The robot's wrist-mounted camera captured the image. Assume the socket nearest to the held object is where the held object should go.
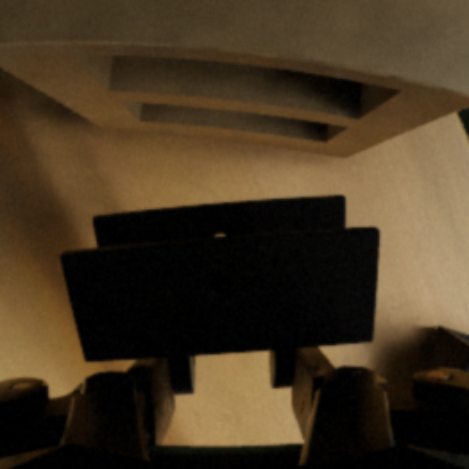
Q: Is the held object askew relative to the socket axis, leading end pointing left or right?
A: left
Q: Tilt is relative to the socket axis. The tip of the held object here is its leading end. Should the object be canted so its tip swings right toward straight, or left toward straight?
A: Right
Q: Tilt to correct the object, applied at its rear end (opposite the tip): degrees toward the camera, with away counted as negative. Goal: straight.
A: 14.7°
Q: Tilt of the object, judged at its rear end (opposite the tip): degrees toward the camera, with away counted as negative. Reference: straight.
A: -14.7°
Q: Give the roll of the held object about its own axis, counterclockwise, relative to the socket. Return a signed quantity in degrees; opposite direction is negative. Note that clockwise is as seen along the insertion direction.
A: -1.4
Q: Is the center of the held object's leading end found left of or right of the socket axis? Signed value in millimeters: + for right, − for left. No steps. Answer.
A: -0.1
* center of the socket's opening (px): (234, 84)
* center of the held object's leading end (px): (217, 219)
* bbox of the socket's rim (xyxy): [68, 53, 401, 119]
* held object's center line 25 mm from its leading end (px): (225, 305)
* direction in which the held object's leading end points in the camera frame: [-0.08, -0.89, -0.44]
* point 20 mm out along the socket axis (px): (225, 156)
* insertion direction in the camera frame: [0.12, -0.97, -0.20]
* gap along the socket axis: 37.0 mm
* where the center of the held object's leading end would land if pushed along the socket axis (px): (233, 81)
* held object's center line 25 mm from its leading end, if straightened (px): (206, 312)
